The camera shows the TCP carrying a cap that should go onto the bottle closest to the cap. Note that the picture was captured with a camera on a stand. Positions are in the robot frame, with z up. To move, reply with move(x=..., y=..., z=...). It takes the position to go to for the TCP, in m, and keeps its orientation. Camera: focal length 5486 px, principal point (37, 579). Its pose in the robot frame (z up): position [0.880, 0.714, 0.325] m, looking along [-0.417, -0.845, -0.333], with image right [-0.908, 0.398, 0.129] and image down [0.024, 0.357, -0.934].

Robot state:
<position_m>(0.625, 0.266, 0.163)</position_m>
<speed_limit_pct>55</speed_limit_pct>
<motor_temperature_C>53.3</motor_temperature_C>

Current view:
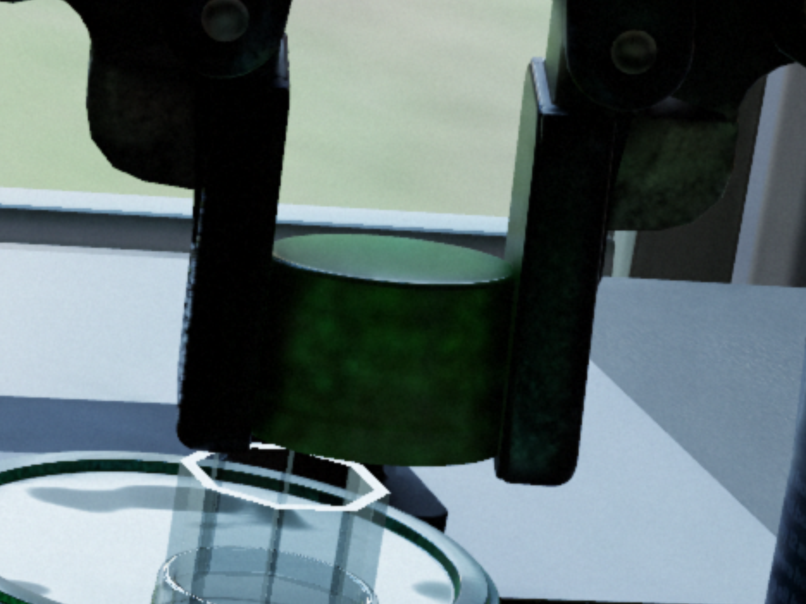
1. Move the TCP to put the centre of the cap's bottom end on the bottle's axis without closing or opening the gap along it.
move(x=0.634, y=0.265, z=0.163)
